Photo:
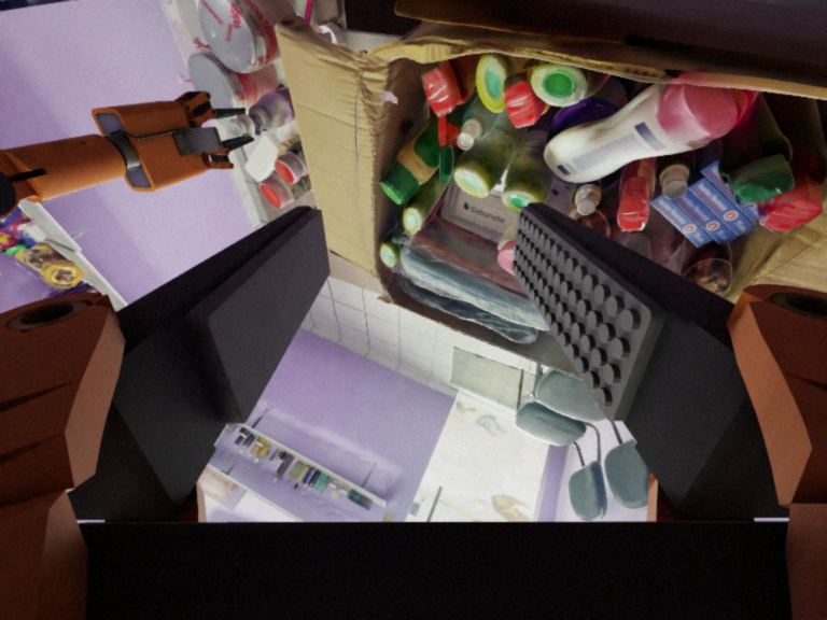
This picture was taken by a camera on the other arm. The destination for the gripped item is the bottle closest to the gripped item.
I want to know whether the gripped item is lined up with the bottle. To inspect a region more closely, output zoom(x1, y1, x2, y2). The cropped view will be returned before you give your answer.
zoom(190, 70, 300, 180)
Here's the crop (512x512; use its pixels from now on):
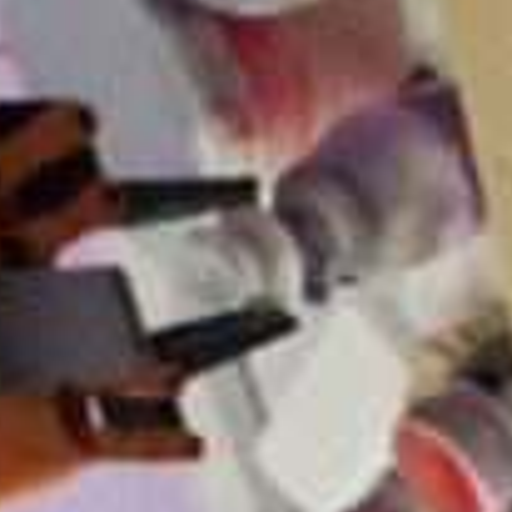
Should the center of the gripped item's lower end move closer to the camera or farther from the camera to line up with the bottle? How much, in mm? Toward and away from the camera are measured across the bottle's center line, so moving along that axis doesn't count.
Hard to tell from this view: probably between 15.0 mm closer and 3.0 mm closer. I'd look again from closer, or from another side.
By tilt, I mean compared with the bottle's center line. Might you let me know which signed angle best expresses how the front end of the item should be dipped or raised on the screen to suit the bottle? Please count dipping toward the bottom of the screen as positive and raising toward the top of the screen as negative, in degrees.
-5°
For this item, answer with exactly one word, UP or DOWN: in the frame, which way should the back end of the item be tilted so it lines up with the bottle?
DOWN
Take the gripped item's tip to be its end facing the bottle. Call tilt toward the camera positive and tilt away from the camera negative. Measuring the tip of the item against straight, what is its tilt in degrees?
-12°
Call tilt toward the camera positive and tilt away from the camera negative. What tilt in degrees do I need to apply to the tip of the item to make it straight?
+12°
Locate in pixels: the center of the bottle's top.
(298, 242)
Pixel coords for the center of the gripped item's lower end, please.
(262, 255)
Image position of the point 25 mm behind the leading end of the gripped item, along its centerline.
(213, 271)
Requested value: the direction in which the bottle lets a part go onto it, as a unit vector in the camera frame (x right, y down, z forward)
[0.43, -0.68, 0.59]
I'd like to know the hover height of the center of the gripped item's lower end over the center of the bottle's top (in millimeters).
11.3 mm
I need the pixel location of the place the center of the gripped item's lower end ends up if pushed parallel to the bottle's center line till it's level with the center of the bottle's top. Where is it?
(286, 243)
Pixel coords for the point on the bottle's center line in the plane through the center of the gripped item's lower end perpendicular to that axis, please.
(275, 254)
